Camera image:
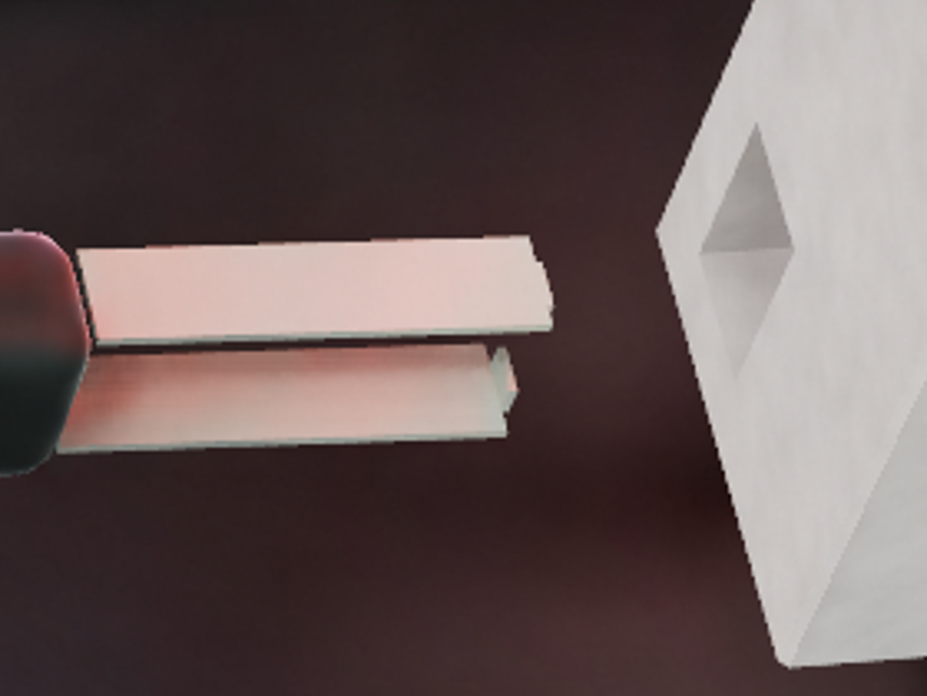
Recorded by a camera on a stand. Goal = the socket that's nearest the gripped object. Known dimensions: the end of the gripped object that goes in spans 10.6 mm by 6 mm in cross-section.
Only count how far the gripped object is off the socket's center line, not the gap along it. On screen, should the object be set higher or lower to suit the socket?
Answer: higher
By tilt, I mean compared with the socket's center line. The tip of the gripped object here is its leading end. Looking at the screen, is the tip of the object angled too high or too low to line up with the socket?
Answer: Too low
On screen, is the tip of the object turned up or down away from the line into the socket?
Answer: down
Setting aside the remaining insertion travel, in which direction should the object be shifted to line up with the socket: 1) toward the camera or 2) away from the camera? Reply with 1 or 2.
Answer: 2
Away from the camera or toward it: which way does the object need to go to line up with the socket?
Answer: away
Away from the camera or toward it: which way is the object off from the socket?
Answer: toward
